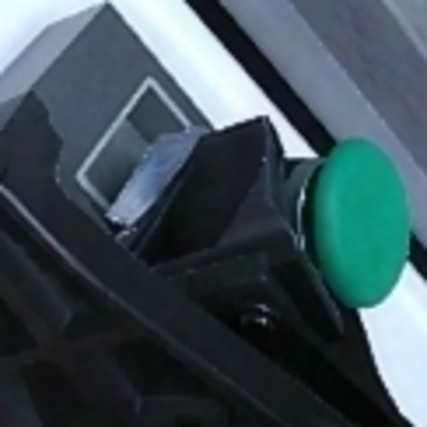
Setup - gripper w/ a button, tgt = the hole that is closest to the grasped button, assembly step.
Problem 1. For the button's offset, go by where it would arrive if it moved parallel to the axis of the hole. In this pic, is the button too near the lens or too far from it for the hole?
Too near
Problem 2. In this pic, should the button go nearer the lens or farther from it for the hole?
Farther
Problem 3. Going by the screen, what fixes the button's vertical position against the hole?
Bring it higher
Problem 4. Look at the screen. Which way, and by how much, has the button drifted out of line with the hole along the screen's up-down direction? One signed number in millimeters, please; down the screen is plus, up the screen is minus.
+13.9 mm
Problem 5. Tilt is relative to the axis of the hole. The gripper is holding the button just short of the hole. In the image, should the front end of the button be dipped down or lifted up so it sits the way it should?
down
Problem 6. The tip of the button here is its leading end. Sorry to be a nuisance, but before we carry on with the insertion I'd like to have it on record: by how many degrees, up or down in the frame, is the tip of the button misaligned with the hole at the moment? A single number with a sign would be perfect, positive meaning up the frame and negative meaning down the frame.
+3.7°
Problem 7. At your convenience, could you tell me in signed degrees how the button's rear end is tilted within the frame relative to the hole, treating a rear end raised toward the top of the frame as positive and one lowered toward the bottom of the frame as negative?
-3.7°
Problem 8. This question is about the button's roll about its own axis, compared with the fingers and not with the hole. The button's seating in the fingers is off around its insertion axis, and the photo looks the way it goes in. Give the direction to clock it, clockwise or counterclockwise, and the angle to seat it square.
clockwise, 5.6°
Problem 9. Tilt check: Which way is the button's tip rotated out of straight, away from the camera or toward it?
The tip is rotated 3.7° toward the camera.
